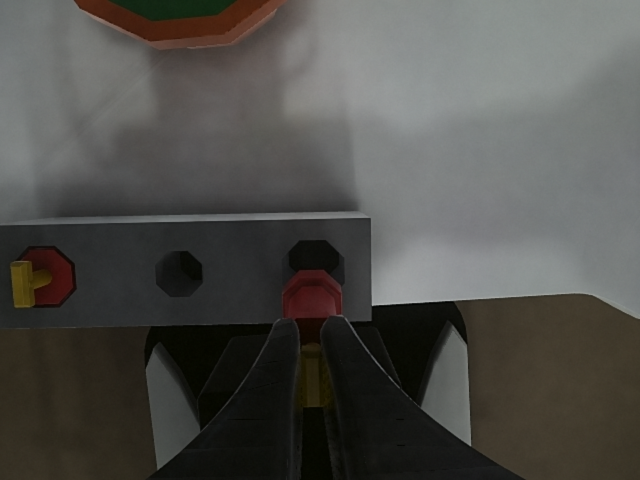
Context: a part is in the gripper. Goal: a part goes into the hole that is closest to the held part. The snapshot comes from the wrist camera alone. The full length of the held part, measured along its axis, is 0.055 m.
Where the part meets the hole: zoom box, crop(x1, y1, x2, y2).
crop(220, 200, 430, 410)
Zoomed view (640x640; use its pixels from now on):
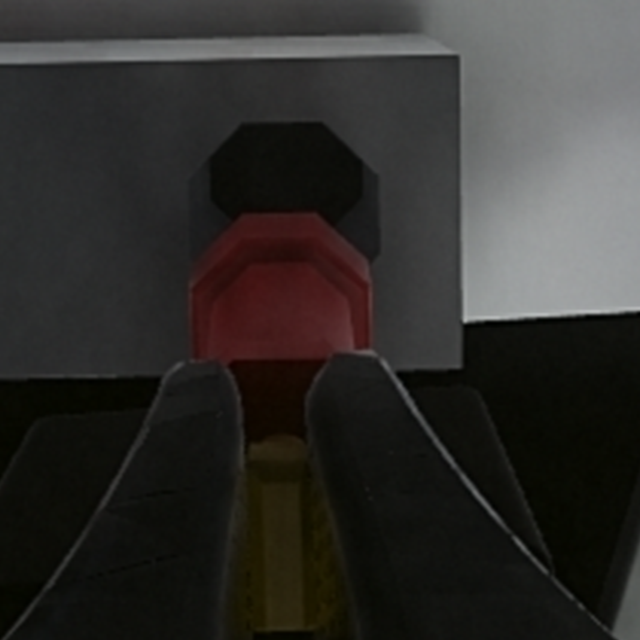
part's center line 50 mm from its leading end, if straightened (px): (275, 439)
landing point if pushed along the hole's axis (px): (281, 285)
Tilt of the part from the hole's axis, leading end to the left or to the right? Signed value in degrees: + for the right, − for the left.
-1
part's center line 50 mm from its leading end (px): (282, 524)
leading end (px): (280, 292)
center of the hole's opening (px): (284, 217)
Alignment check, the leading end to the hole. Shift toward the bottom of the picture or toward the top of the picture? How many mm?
up, 8 mm
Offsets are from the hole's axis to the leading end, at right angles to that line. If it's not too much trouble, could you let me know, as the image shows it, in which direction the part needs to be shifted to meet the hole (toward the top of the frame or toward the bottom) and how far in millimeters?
Toward the top of the frame, 8 mm
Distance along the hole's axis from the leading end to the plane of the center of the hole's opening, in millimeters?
Can't tell exactly when looking along the axis: roughly 1 to 18 mm. A look from the side would settle it.
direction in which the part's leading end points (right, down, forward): [-0.02, -0.25, 0.97]
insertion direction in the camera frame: [-0.01, -0.11, 0.99]
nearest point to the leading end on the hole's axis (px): (283, 222)
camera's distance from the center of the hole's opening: 16.5 cm
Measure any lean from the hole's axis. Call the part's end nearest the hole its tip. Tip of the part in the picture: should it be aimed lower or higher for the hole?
lower
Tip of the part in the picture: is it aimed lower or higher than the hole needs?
higher
